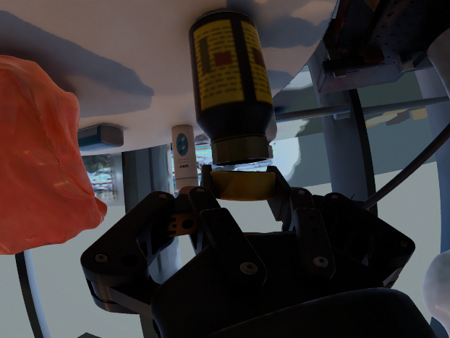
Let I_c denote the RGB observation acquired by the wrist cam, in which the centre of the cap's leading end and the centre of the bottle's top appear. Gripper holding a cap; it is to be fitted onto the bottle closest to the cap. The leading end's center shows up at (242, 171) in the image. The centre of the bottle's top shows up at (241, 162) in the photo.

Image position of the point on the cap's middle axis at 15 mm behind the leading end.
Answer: (241, 194)
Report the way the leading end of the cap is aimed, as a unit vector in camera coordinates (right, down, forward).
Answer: [0.05, -0.99, 0.14]
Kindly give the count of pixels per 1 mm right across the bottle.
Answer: 1.6
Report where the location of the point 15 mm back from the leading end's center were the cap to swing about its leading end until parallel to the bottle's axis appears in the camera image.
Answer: (245, 194)
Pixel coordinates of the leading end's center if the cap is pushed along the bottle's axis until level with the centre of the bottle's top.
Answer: (241, 162)
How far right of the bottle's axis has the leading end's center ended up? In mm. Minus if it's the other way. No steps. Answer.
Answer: 0.0
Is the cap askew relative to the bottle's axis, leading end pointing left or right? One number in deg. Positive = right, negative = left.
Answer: 9
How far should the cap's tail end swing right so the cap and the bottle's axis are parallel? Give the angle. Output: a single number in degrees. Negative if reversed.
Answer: 9
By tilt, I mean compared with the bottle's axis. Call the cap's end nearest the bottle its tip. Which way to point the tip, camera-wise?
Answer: Away from the camera.
